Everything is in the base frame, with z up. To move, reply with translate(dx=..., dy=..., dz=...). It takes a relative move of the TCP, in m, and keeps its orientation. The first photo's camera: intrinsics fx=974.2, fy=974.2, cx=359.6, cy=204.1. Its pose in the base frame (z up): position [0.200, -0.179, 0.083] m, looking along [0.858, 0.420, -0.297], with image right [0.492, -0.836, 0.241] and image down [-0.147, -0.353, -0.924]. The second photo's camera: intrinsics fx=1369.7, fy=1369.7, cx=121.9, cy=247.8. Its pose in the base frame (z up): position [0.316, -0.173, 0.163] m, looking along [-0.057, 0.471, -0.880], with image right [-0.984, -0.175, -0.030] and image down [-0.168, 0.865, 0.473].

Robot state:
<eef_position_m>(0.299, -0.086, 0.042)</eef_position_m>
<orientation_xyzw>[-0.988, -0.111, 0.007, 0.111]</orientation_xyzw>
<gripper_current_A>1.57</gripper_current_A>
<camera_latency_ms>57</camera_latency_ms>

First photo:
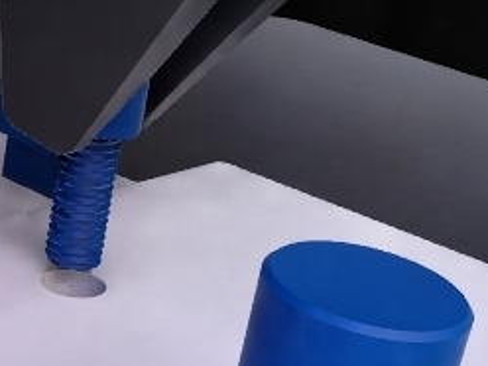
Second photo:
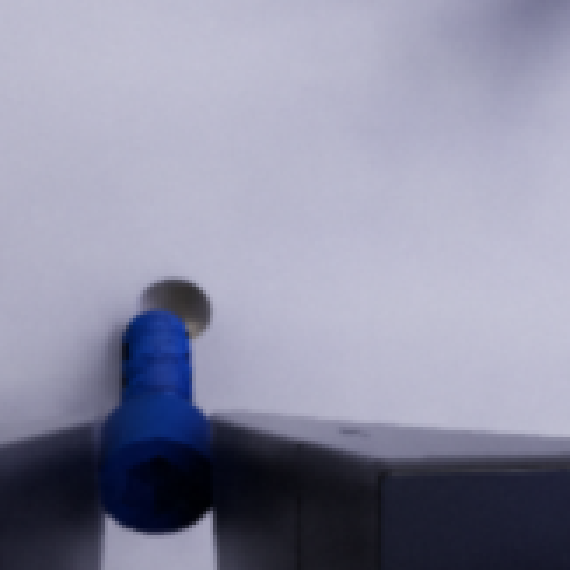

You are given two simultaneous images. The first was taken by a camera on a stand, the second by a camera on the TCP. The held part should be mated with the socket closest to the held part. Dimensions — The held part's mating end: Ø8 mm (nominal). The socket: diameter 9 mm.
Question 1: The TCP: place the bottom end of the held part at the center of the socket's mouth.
translate(dx=-0.002, dy=-0.002, dz=-0.003)
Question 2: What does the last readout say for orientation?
[-0.988, -0.111, 0.007, 0.111]
